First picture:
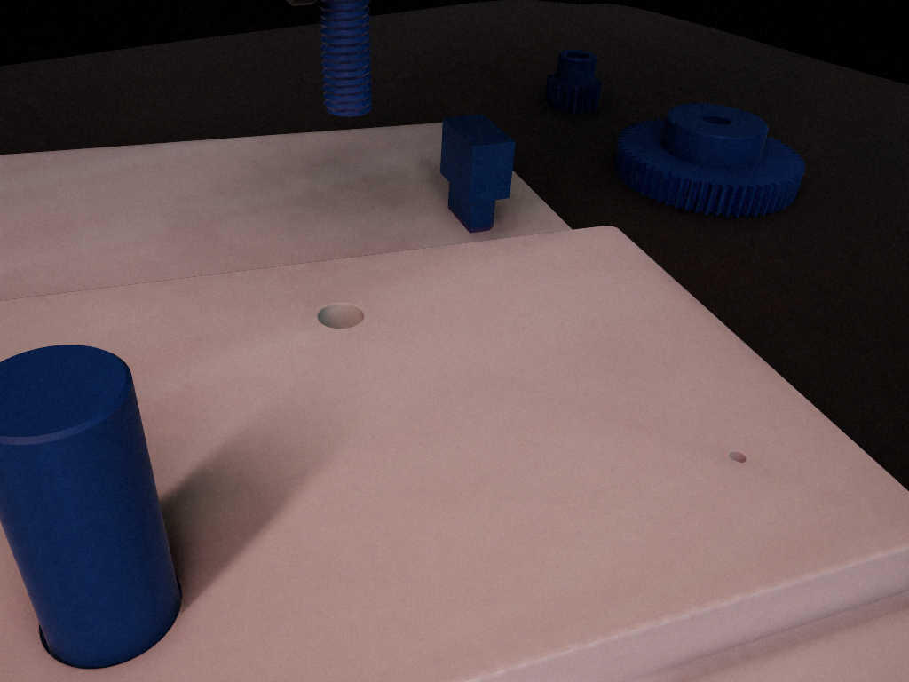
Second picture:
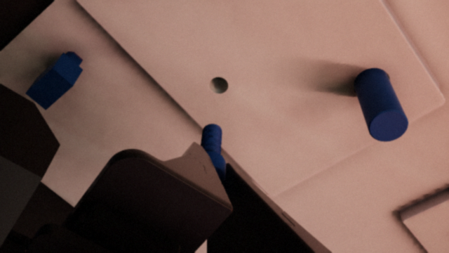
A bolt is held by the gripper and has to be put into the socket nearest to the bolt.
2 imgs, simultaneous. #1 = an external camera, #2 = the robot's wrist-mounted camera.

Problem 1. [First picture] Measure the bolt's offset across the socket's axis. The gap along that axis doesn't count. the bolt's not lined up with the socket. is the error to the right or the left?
to the right
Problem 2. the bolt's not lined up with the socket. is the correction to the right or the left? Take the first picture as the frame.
to the left
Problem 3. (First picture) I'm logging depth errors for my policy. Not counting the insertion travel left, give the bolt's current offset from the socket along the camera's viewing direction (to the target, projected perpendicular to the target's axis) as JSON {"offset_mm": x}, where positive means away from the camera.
{"offset_mm": -1.1}
